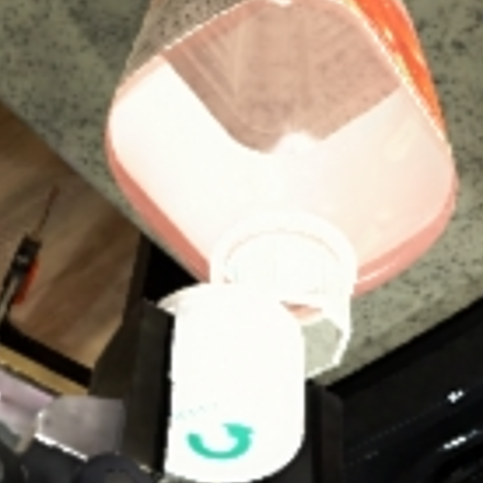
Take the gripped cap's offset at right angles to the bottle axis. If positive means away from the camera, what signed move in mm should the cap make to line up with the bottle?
+3.6 mm
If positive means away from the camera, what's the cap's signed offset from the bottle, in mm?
-3.6 mm
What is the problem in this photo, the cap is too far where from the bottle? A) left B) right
A
